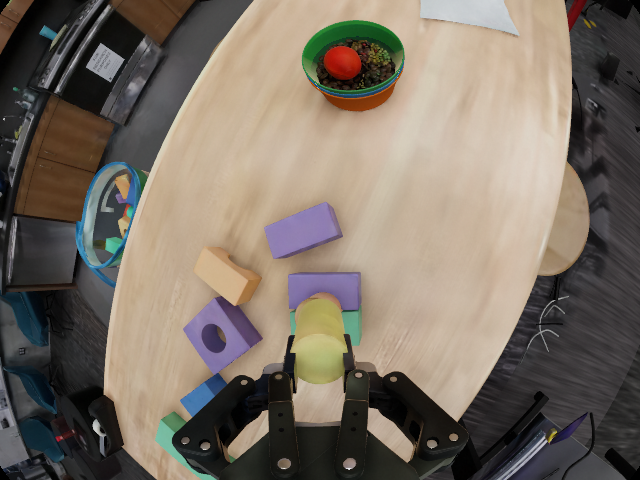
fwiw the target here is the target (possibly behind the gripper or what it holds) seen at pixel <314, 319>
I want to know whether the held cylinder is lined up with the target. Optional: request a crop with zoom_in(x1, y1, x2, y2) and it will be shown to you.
zoom_in(240, 270, 360, 390)
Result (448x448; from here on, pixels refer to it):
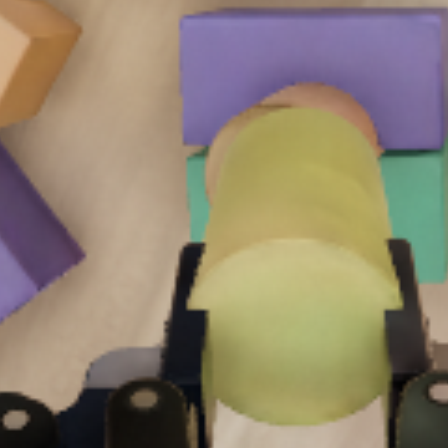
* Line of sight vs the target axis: 20 degrees
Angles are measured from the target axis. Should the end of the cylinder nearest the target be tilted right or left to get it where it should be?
right
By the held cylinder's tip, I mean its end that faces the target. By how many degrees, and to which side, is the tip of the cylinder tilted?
12° to the left
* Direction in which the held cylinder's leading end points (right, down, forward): [0.01, -0.09, 1.00]
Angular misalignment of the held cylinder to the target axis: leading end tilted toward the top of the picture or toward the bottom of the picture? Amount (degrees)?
8 degrees up
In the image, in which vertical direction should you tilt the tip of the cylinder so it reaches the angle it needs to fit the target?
Down
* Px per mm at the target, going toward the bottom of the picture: 3.9
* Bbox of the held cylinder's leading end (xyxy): [220, 106, 380, 253]
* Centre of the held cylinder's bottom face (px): (300, 181)
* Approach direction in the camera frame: [0.22, 0.05, 0.97]
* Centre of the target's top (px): (277, 182)
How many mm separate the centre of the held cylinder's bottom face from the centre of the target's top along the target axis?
Hard to tell at this size: roughly 0 to 18 mm. A closer look would help.
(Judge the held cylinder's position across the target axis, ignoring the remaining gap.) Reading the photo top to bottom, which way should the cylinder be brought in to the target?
Toward the bottom
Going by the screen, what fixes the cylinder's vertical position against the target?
Bring it lower
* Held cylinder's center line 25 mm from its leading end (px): (299, 224)
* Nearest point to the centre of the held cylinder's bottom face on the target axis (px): (269, 189)
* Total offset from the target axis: 7.9 mm
